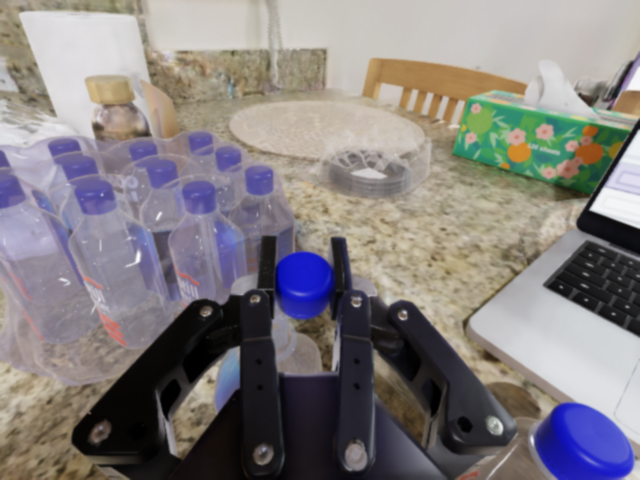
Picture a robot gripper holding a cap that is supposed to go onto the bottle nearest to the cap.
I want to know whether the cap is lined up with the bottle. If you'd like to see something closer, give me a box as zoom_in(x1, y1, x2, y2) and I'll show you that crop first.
zoom_in(200, 210, 400, 410)
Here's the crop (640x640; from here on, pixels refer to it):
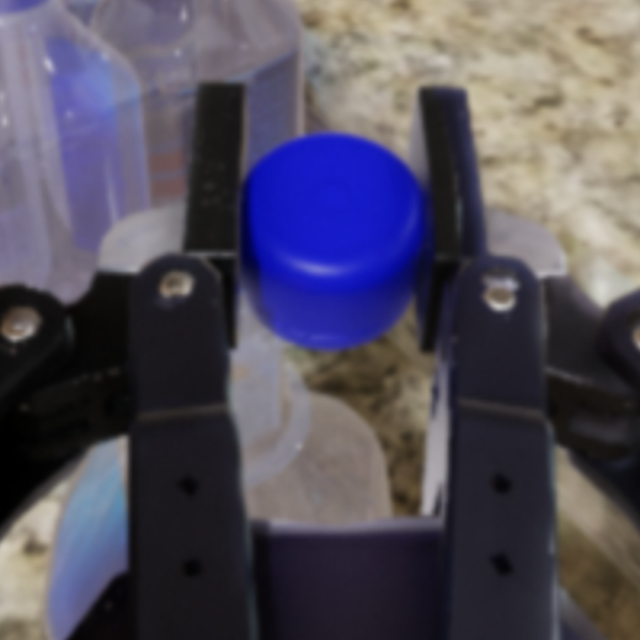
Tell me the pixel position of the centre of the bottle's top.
(214, 337)
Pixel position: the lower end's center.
(328, 270)
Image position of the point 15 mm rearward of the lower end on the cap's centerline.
(331, 218)
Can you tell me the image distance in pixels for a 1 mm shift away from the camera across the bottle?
4.5
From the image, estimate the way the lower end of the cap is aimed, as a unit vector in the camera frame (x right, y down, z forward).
[-0.07, 0.66, 0.75]
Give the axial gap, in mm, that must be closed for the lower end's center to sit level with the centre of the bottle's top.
12.7 mm
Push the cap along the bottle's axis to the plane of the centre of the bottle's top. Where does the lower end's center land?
(326, 324)
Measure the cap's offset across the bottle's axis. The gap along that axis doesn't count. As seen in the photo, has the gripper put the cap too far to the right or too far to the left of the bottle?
It has put it too far to the right.
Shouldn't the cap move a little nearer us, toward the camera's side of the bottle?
Yes
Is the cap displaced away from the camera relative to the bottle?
Yes
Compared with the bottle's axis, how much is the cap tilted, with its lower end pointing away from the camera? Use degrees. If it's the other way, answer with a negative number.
14.0
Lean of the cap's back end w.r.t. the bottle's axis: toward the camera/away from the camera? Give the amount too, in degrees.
14.0° toward
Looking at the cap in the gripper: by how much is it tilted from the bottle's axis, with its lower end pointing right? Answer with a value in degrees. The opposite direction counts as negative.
0.5
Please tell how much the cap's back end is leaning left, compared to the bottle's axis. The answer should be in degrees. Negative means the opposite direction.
0.5
